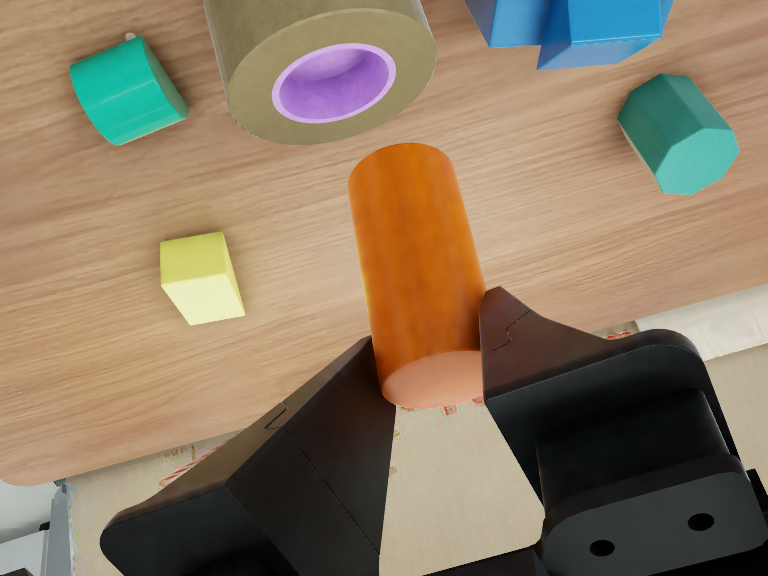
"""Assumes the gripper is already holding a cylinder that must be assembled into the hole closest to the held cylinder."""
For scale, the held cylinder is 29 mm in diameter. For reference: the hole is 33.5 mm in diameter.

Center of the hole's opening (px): [334, 86]
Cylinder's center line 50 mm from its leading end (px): [436, 342]
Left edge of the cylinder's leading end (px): [348, 193]
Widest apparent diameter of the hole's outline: 113 px
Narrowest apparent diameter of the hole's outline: 65 px
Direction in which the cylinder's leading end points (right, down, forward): [-0.15, -0.83, 0.54]
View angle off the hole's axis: 56°
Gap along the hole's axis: 41 mm
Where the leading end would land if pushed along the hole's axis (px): [360, 55]
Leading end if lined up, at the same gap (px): [371, 206]
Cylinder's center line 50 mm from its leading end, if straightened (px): [457, 355]
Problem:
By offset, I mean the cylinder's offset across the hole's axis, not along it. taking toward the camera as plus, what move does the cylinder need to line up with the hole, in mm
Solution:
-10 mm
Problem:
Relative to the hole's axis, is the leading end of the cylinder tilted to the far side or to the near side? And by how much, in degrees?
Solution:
Far side, 14°
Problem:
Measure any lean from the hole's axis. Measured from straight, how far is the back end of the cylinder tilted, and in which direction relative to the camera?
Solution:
14°, toward the camera
